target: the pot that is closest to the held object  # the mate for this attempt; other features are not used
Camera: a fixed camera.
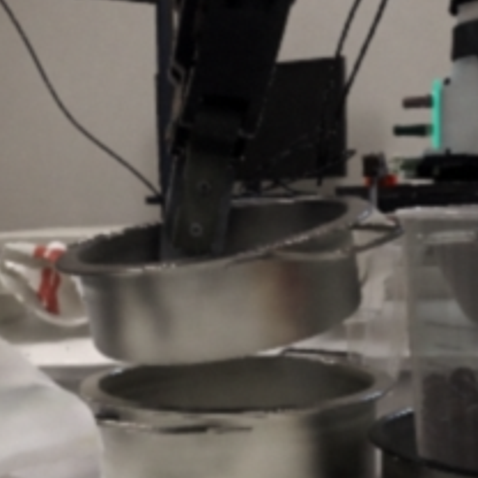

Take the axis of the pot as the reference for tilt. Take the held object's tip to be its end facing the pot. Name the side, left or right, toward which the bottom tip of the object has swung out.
right

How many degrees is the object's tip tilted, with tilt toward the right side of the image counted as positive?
9°

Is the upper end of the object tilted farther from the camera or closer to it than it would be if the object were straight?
closer

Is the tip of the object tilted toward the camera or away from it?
away

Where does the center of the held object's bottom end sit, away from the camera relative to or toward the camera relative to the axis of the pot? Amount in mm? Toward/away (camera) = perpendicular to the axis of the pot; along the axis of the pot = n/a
Can't tell exactly from this view: somewhere between 5.0 mm toward and 12.0 mm away. I'd look again from closer, or from another side.

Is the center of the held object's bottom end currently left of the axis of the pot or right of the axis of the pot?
Left

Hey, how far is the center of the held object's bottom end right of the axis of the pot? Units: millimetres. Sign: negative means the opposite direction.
-2.2

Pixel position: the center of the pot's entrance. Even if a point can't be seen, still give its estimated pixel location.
x=235, y=378

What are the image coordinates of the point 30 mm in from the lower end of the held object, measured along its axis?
x=210, y=230

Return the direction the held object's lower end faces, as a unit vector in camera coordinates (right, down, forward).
[0.19, 0.95, 0.23]

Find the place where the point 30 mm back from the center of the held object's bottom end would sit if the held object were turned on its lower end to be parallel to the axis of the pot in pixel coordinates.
x=224, y=227

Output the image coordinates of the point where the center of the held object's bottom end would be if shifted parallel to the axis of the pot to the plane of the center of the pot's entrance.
x=228, y=377

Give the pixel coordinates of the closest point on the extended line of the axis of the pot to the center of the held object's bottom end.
x=233, y=323
